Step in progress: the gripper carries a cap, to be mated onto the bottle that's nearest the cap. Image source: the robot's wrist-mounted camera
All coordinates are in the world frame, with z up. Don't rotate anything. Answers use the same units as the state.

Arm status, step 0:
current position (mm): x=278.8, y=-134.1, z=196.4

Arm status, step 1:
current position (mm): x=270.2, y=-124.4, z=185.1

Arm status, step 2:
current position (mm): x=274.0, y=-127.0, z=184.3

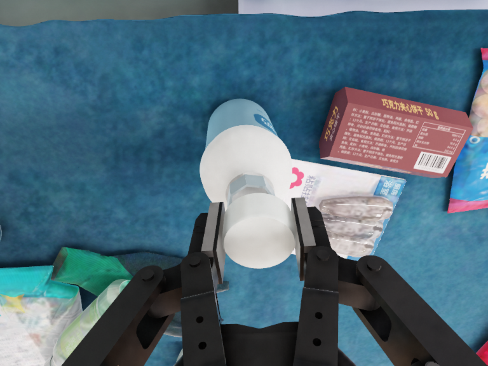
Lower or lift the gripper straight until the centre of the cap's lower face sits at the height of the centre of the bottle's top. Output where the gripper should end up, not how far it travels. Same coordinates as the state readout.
x=274.0, y=-127.0, z=156.9
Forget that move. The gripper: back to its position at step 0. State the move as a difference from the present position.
x=4.8, y=-7.1, z=12.1
